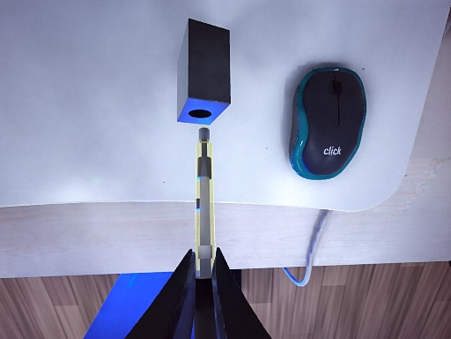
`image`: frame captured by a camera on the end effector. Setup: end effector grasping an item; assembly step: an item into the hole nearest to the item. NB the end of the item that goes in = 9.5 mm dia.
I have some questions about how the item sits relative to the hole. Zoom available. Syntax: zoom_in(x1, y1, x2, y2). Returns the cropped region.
zoom_in(160, 80, 260, 180)
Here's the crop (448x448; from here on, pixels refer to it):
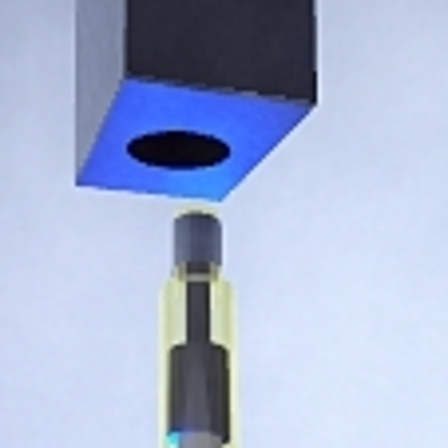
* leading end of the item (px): (196, 215)
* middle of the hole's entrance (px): (179, 151)
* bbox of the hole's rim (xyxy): [126, 130, 231, 169]
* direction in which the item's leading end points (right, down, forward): [-0.05, -0.93, 0.36]
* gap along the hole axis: 8.4 mm
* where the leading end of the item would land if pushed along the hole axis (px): (196, 154)

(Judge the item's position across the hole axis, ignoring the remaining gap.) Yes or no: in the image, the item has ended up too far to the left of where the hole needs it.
No

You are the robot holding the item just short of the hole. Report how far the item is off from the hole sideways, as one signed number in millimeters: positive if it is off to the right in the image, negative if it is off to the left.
+2.3 mm

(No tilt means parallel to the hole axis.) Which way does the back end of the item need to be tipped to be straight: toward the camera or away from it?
The back end needs to be tipped away from the camera.
